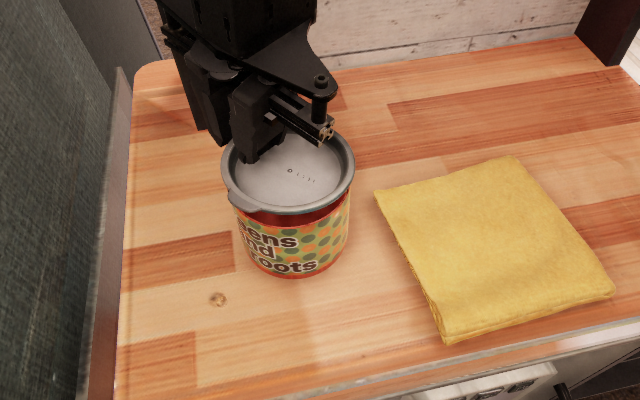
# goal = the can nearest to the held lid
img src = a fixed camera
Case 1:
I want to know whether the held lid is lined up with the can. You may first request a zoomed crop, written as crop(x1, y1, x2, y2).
crop(200, 100, 410, 310)
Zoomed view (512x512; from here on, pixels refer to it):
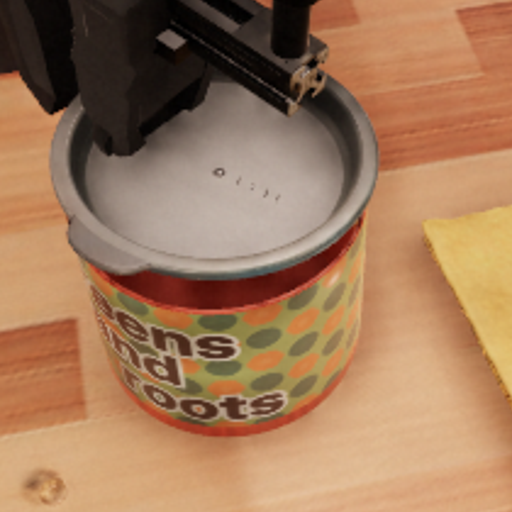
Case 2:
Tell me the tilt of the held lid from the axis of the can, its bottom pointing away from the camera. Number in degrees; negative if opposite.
-3.4
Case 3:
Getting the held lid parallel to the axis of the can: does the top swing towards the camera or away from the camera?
towards
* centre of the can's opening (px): (217, 187)
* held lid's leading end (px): (216, 169)
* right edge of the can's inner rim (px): (362, 172)
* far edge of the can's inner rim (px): (206, 83)
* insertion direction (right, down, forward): [0.01, 0.60, 0.80]
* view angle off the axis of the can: 39.9 degrees
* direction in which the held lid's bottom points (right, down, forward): [-0.04, 0.65, 0.76]
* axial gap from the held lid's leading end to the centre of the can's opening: 5.5 mm
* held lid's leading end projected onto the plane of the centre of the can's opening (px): (218, 186)
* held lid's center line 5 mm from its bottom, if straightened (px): (214, 153)
